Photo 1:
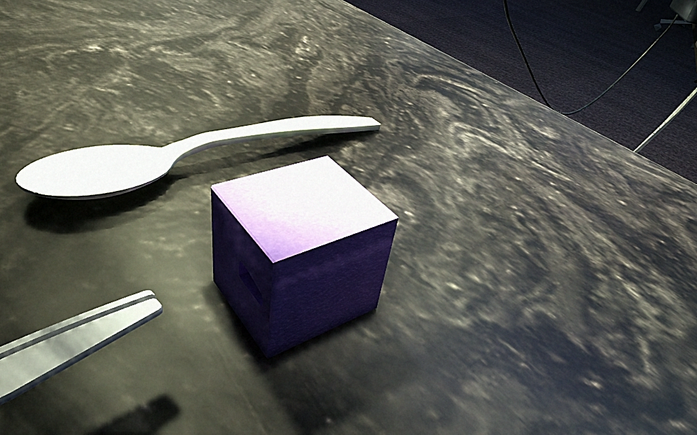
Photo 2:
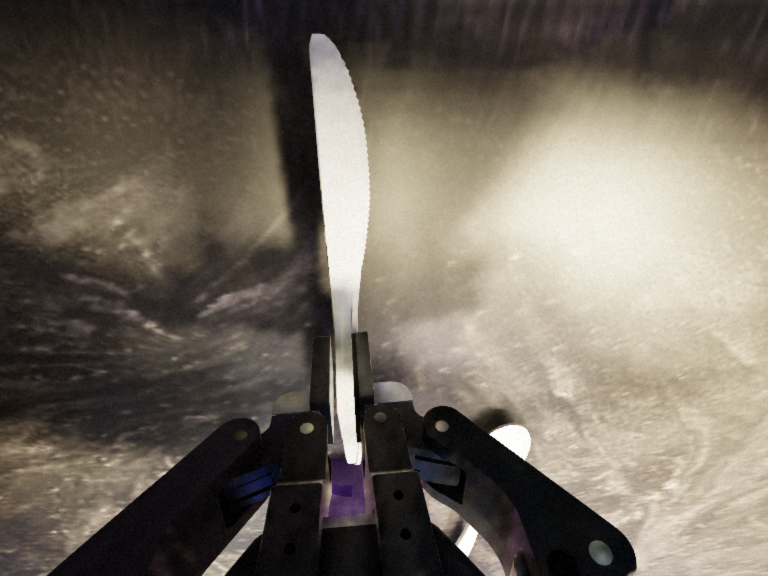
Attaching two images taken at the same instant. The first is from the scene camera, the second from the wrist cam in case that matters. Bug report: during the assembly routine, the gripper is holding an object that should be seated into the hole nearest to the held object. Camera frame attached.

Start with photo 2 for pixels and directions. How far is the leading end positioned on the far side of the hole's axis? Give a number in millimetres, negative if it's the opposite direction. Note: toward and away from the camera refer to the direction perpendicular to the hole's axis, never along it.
-1
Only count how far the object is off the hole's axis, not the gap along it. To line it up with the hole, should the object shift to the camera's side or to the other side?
the other side
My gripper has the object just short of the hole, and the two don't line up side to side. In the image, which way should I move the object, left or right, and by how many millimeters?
Left, 4 mm
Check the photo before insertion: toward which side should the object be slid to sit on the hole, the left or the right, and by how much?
The left, 4 mm
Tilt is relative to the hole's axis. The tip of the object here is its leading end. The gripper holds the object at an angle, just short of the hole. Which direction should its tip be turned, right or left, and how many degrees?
Left, 8 degrees
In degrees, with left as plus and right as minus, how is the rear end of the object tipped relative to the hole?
+8°
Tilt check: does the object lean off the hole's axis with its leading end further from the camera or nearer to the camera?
further
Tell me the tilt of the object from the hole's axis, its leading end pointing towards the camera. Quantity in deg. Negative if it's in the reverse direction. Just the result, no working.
-2
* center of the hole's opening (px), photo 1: (250, 283)
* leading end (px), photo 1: (156, 300)
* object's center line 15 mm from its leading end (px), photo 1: (95, 329)
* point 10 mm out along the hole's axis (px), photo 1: (215, 296)
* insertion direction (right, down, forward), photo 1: [0.80, -0.27, 0.53]
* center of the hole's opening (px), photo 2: (340, 491)
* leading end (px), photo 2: (353, 462)
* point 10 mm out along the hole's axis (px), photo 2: (342, 478)
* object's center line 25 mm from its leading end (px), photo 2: (352, 425)
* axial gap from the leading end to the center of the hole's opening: 24 mm
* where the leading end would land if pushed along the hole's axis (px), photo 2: (348, 493)
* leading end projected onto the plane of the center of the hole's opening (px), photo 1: (243, 269)
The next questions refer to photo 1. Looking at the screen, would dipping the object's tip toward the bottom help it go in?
Yes
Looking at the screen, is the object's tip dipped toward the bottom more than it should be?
No
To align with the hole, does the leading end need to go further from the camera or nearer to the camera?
nearer
